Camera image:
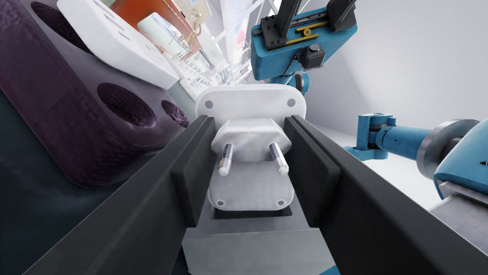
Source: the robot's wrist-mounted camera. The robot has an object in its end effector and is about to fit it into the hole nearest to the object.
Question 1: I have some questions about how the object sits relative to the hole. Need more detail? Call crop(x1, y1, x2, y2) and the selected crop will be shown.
crop(140, 50, 340, 250)
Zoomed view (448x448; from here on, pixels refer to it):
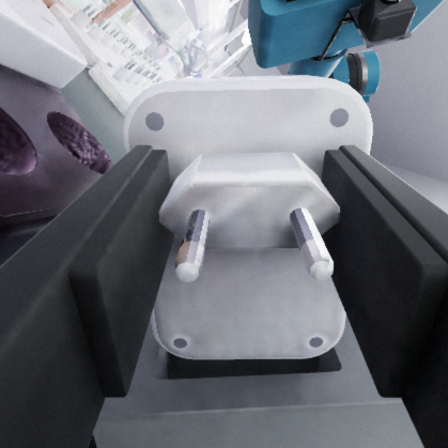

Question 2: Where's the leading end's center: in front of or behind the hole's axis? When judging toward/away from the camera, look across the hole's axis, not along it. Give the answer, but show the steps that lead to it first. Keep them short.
Leading end at [247, 336], hole at [246, 346]
Gap along the axis ≈ 2.6 mm
Pushed straight in, it lands at [246, 342]
Its miss has a component of 4.5 px away from the viewer
Scale that way ≈ 2.33 px/mm
Offset = 4.5 / 2.33 = 1.9 mm
So: behind

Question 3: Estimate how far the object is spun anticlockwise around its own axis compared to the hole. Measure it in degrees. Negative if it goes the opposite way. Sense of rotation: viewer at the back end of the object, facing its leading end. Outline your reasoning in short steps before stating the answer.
Across its leading end, its midline runs from [182, 336] to [312, 335]
Matched to the hole, that would run from [181, 340] to [311, 332]
So it's rolled about 4° clockwise
So: -4

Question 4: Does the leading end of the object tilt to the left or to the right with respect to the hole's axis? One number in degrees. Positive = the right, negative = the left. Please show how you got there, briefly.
Leading end at [247, 336]
50 mm back along its center line: [246, 206]
If it were straight, that would be at [250, 206]
The difference has a component of 4.1 px to the left
At about 3.46 px/mm, that's 4.1 / 3.46 = 1.2 mm
Its back end leans asin(1.2 / 50) = 1° that way, so its leading end points to the right
So: 1
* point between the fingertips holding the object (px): [245, 194]
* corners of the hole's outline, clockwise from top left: [164, 325], [322, 319], [343, 371], [153, 380]
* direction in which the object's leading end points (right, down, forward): [0.02, 0.92, 0.38]
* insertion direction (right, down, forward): [0.00, 0.92, 0.39]
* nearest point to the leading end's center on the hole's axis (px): [247, 340]
